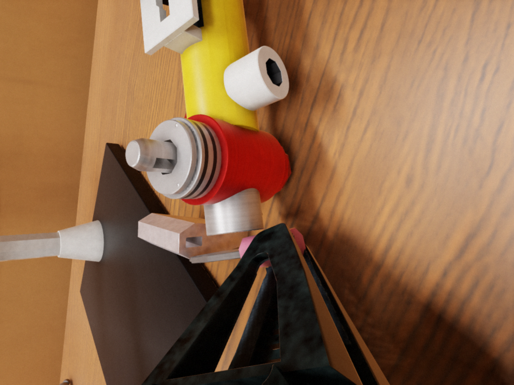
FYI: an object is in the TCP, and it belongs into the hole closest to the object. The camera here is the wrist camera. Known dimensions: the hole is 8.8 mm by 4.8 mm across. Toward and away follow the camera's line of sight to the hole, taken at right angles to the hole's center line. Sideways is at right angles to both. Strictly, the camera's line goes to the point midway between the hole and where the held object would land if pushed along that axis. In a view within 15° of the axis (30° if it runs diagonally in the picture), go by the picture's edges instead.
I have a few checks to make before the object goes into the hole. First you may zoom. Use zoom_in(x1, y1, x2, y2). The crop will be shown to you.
zoom_in(140, 210, 240, 310)
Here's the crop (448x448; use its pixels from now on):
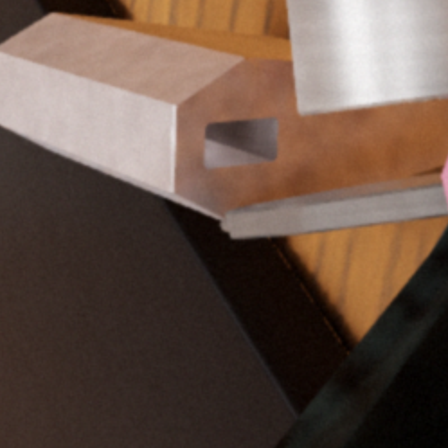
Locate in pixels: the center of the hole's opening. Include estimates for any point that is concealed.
(241, 142)
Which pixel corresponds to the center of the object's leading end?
(223, 224)
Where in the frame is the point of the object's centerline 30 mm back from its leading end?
(423, 196)
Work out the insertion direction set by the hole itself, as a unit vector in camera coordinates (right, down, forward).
[-0.65, -0.05, 0.76]
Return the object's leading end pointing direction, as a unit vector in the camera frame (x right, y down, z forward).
[-0.75, 0.22, 0.63]
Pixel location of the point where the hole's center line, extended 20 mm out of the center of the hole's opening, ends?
(347, 176)
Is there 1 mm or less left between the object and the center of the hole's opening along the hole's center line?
Yes
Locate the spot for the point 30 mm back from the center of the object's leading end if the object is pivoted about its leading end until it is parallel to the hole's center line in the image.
(389, 293)
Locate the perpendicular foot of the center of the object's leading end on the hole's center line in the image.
(242, 142)
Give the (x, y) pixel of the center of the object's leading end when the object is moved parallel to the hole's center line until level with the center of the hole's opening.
(222, 224)
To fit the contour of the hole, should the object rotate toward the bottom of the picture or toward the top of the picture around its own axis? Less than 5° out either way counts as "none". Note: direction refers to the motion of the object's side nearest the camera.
Up
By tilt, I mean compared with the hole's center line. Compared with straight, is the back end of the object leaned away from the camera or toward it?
Away from the camera
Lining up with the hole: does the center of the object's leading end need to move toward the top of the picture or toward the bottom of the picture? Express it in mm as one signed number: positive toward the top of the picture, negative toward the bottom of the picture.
8.6
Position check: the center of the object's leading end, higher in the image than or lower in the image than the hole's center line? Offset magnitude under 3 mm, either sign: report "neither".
Lower
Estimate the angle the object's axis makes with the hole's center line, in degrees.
18°
